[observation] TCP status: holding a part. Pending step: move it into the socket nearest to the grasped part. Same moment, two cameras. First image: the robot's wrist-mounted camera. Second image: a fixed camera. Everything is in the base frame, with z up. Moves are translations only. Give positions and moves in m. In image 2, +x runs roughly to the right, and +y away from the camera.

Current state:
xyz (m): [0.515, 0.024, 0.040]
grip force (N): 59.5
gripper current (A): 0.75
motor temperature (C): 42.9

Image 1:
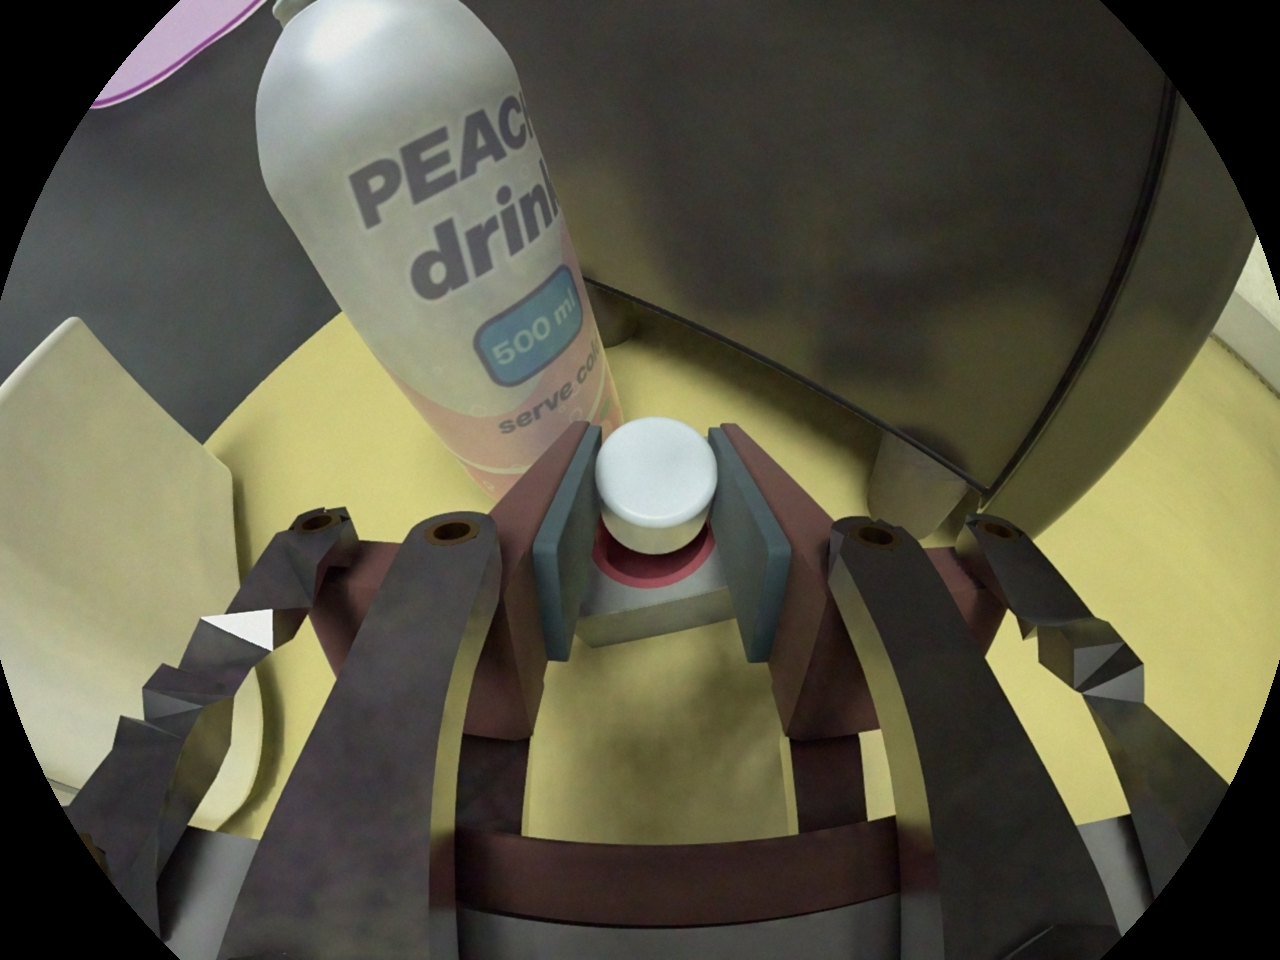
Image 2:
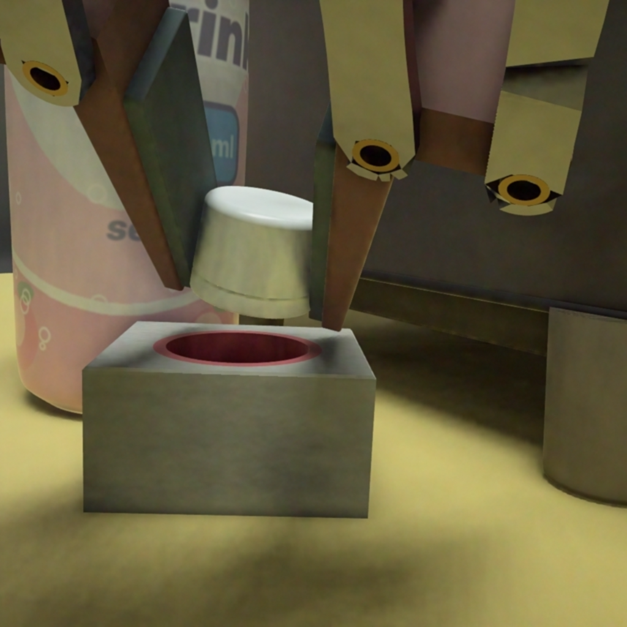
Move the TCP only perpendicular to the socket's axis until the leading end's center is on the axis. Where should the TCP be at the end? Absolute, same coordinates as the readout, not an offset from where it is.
[0.512, 0.025, 0.040]
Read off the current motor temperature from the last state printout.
42.9 C
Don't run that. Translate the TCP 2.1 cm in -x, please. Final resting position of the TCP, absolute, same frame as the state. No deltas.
[0.494, 0.024, 0.040]
